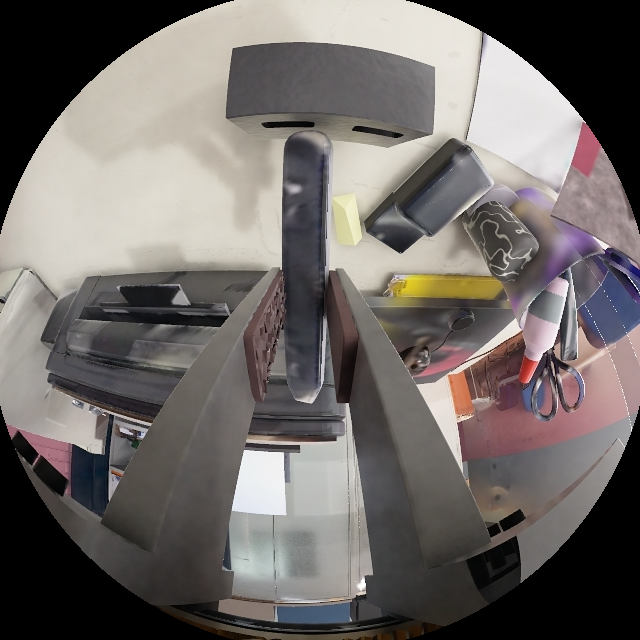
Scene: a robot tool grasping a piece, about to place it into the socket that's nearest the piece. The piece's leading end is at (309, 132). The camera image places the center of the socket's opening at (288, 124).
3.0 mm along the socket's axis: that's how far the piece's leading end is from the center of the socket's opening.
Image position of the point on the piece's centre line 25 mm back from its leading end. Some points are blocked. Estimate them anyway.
(307, 191)
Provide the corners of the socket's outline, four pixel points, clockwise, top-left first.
(259, 122), (314, 121), (314, 127), (264, 128)
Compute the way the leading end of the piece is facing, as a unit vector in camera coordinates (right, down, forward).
[0.03, -0.91, -0.42]
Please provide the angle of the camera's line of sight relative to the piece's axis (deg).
68
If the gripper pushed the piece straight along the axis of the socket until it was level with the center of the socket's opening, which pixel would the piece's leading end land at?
(309, 125)
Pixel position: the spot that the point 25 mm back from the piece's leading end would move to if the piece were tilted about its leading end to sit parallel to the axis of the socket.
(306, 192)
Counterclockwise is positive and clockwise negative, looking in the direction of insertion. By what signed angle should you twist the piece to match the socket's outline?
-17°
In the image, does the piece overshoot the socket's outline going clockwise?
No.
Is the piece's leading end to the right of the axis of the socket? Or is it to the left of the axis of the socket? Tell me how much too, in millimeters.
8 mm right
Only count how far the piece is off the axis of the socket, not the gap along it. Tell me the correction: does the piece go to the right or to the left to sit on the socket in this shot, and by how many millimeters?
To the left, 8 millimeters
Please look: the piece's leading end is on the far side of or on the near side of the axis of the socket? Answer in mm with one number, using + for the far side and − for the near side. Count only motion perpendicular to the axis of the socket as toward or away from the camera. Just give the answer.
+2
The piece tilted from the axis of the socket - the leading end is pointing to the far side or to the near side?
Far side
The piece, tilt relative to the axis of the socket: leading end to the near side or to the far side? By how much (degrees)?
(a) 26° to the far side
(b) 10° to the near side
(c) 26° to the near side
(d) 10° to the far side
d
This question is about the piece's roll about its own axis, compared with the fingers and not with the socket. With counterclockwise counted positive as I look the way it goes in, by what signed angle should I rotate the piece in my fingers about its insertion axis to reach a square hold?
-15°
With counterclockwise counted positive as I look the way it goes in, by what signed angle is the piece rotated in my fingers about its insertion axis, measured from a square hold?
15°
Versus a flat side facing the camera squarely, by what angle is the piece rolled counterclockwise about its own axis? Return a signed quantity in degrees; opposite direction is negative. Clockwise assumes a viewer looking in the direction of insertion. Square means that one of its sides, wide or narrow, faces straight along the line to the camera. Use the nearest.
+17
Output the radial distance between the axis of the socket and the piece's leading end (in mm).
8
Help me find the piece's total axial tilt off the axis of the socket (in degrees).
10
